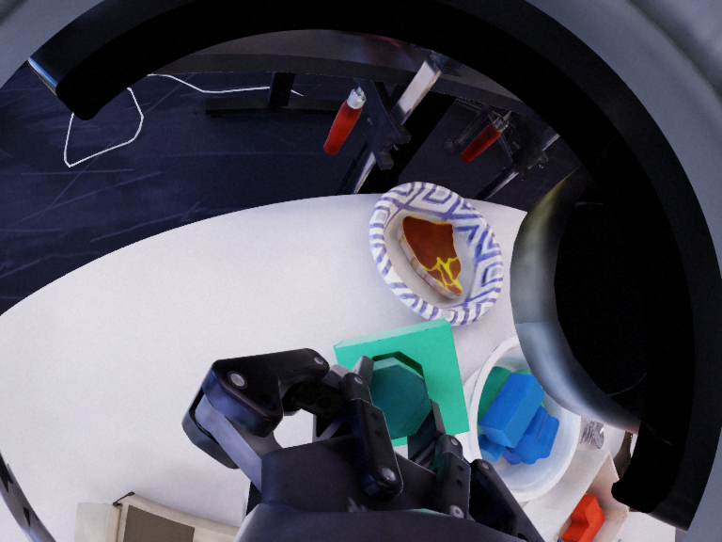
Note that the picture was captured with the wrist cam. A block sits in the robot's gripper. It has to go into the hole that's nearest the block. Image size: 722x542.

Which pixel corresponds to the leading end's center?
x=387, y=389

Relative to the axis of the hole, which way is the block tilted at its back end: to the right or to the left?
Right

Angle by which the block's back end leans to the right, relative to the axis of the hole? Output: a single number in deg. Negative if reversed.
+5.6

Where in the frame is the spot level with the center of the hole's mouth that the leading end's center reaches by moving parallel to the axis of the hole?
x=388, y=387

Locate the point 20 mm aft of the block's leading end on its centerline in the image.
x=389, y=396

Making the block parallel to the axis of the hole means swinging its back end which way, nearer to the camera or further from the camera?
Further

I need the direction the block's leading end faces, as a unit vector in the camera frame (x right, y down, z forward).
[0.02, 0.16, 0.99]

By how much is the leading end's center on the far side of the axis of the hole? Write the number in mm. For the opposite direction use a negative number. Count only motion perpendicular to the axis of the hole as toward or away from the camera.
+2.7

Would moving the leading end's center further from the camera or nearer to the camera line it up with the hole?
Nearer

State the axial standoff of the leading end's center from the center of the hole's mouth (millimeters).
6.1

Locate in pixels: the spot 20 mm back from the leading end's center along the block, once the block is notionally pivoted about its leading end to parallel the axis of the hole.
x=385, y=400

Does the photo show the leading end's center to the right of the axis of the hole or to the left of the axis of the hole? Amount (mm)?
2.6 mm left

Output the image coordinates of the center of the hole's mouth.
x=392, y=383

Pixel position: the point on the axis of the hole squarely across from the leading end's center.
x=392, y=386

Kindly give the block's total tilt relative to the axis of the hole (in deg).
9.9
